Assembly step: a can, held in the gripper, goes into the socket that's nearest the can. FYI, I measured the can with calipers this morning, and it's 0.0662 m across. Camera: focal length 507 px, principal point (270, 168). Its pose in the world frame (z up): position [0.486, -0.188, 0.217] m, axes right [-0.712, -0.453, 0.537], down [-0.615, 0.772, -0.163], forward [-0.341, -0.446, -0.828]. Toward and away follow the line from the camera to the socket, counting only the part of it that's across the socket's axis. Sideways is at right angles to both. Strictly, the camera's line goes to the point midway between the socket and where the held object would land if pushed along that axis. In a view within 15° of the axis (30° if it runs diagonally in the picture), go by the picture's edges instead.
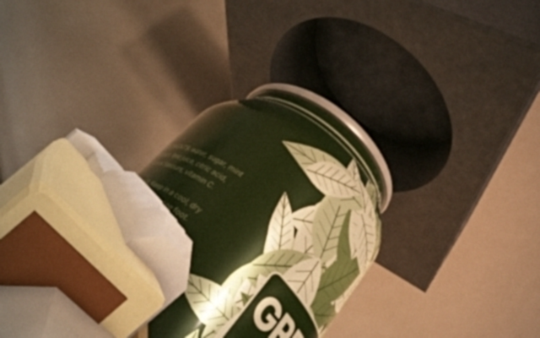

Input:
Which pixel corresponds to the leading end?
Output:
(314, 153)
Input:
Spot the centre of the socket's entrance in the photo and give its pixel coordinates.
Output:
(352, 113)
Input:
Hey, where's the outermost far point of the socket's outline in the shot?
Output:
(311, 156)
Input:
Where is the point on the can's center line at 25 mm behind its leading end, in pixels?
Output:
(266, 210)
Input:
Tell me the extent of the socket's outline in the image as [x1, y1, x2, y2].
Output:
[269, 17, 452, 191]
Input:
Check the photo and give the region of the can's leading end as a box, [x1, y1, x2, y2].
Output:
[246, 82, 392, 215]
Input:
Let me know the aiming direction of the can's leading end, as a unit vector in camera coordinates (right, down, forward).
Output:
[0.60, -0.67, 0.44]
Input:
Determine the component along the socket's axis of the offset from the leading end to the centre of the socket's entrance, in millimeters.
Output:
23
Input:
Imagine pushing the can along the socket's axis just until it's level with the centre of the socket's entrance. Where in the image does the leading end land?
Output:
(352, 113)
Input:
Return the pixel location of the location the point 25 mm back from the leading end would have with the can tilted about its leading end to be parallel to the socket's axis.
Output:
(266, 205)
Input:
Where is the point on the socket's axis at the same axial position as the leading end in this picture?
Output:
(314, 153)
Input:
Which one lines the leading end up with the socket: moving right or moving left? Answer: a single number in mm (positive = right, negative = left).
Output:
0
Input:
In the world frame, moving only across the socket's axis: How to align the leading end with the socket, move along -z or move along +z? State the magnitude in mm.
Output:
0 mm
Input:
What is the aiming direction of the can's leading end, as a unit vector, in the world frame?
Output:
[-0.17, -0.98, 0.07]
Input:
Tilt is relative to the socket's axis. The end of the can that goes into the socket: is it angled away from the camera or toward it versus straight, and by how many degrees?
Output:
Toward the camera, 5°
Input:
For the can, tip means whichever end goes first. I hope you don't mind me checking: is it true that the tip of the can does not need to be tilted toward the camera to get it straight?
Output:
Yes
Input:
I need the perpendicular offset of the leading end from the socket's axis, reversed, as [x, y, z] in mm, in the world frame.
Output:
[0.0, 0.0, -0.2]
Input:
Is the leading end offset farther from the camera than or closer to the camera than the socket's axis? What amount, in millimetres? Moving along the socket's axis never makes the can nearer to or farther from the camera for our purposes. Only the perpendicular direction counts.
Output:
0 mm
